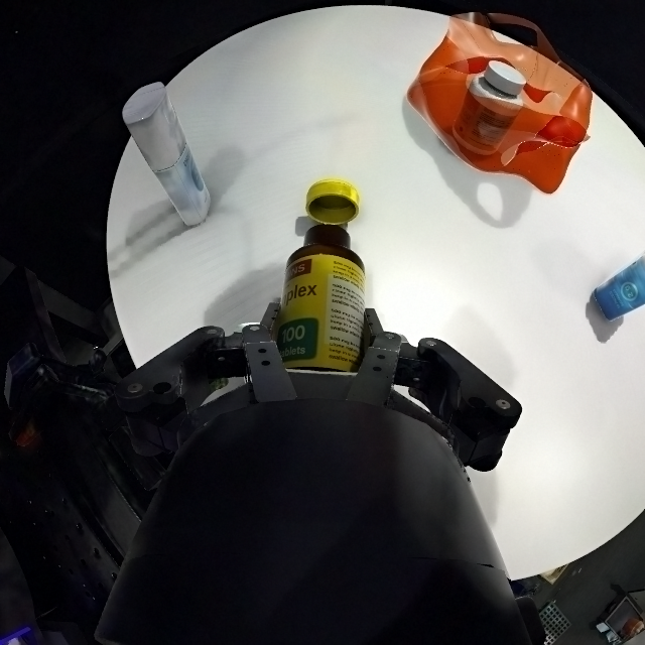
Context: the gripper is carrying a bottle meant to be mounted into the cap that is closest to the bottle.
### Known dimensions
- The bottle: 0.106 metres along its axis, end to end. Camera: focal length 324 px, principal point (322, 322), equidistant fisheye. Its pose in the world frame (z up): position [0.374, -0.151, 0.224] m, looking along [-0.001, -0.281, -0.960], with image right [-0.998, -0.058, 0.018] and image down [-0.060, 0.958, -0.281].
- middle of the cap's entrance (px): (332, 209)
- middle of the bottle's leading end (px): (327, 240)
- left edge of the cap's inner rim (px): (308, 208)
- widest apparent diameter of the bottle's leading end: 46 px
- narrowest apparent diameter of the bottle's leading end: 31 px
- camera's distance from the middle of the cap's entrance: 24.6 cm
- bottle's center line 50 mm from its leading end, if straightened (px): (323, 310)
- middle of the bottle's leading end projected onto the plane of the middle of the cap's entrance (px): (329, 202)
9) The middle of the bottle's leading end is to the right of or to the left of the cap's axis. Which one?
left
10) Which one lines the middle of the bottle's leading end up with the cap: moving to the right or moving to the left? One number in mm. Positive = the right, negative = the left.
2.2
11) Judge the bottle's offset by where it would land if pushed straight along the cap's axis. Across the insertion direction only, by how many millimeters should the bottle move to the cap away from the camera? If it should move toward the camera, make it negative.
+9.6 mm
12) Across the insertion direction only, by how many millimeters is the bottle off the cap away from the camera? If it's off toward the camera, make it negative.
-9.6 mm
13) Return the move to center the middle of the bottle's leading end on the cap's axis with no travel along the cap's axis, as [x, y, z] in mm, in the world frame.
[-2.2, 0.0, -9.6]
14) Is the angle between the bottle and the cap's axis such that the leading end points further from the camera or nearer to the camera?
further
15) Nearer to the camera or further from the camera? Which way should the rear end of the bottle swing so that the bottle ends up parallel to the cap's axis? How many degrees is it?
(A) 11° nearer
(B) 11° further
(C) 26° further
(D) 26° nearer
B
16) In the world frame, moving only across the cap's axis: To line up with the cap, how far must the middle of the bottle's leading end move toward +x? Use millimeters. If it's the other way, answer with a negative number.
-2.2
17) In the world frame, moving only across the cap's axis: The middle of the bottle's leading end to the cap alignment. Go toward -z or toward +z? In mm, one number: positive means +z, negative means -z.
-9.6
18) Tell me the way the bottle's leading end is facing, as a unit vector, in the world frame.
[-0.01, -0.98, -0.19]
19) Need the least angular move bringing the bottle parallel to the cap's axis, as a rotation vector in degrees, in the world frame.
[-11, 0, 0]
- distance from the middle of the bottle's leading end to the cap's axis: 9.9 mm
